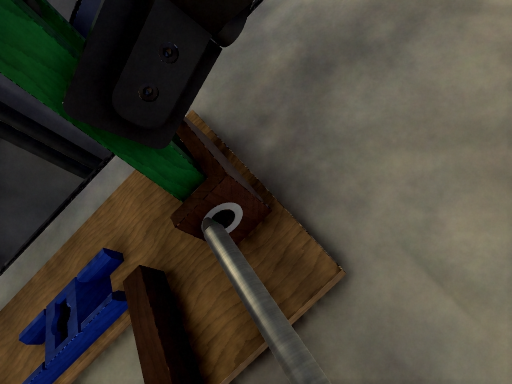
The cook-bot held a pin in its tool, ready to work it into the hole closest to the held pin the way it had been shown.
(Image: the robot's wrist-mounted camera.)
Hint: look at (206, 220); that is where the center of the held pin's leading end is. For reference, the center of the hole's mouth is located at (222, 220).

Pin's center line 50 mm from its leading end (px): (270, 320)
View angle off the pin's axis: 48 deg
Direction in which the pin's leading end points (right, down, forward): [-0.52, -0.56, 0.64]
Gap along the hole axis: 1.6 mm
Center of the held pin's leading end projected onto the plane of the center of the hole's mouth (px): (204, 217)
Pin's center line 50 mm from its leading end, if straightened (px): (267, 321)

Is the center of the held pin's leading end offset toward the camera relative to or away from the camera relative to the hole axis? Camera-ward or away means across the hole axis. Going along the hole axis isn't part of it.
Toward

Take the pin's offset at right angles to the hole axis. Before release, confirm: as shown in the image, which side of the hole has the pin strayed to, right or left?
Left

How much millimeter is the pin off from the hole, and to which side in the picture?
6.0 mm to the left

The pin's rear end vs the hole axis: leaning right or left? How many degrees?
Right, 1 deg
